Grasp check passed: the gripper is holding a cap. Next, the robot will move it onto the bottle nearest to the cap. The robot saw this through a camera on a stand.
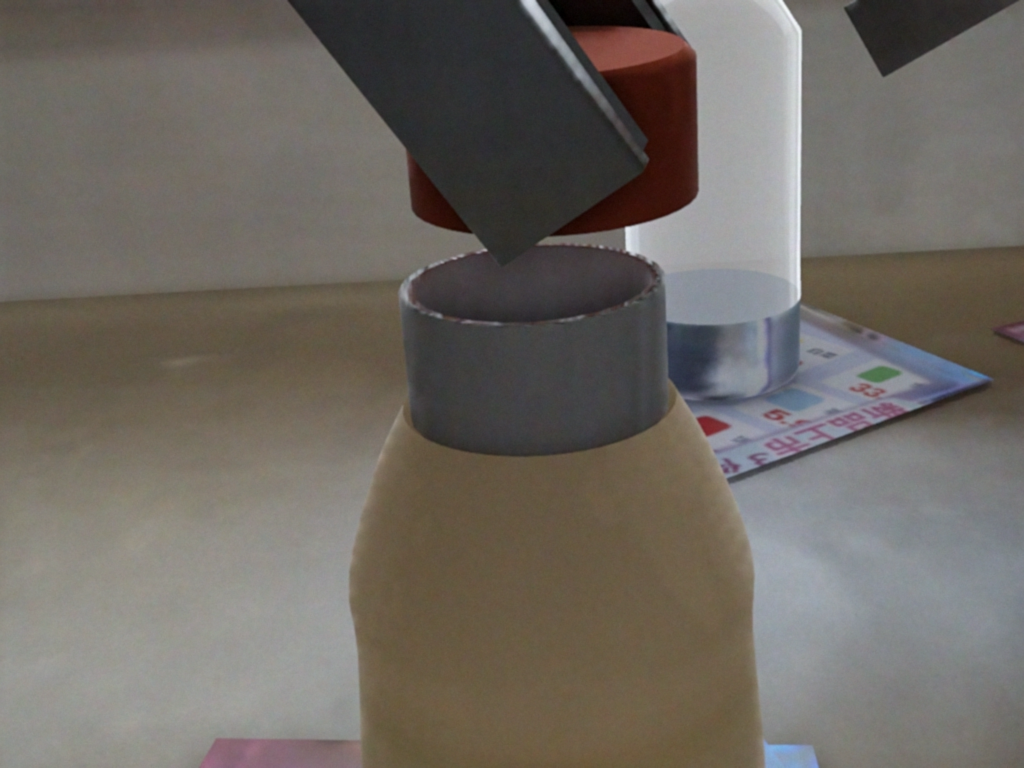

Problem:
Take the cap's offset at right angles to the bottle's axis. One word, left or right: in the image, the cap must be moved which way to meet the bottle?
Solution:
left
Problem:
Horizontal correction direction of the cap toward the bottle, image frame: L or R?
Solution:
L
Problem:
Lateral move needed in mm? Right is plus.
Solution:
-4 mm
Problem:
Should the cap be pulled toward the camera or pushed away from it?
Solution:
pulled
